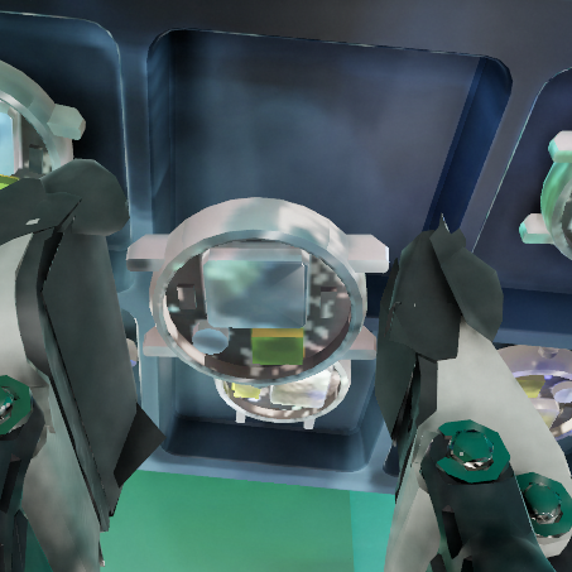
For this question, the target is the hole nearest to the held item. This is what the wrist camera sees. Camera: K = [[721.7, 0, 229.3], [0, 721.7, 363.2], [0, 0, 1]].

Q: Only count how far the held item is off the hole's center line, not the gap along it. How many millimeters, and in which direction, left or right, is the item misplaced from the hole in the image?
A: 8 mm, left
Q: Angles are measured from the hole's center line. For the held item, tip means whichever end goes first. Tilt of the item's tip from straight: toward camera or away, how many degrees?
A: Away, 4°
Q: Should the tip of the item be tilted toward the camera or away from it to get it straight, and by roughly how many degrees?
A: Toward the camera, 4°
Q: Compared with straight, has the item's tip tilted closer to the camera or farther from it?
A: Farther from the camera.
